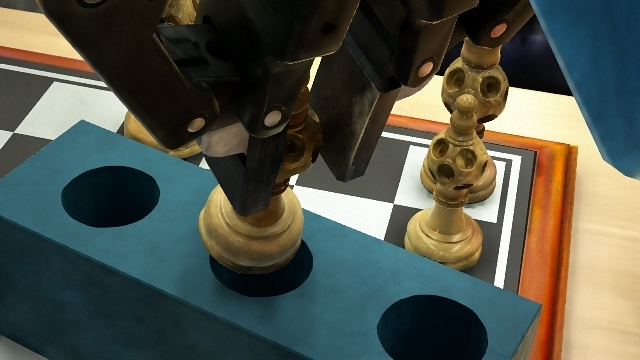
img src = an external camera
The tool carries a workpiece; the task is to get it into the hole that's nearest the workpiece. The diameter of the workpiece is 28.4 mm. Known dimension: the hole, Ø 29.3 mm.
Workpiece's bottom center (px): (250, 231)
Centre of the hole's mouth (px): (261, 260)
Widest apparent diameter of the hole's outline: 104 px
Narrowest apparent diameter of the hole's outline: 71 px
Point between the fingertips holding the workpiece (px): (283, 169)
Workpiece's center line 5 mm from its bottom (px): (252, 221)
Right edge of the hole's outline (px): (314, 261)
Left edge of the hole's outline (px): (208, 259)
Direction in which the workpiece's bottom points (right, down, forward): [-0.20, 0.58, 0.79]
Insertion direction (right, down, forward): [-0.05, 0.78, 0.62]
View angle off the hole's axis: 47 degrees
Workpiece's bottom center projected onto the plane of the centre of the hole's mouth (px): (249, 265)

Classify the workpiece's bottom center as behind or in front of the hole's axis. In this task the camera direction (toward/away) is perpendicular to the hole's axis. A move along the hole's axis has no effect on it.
In front

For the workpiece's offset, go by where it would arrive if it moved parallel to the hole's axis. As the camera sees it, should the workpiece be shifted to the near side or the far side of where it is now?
the far side

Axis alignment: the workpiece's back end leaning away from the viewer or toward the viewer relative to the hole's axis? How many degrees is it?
16 degrees toward

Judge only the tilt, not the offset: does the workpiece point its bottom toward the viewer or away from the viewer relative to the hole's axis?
Away

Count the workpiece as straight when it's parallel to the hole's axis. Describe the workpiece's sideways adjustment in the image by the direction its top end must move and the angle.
Left, 8°

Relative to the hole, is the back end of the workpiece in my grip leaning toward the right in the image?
Yes
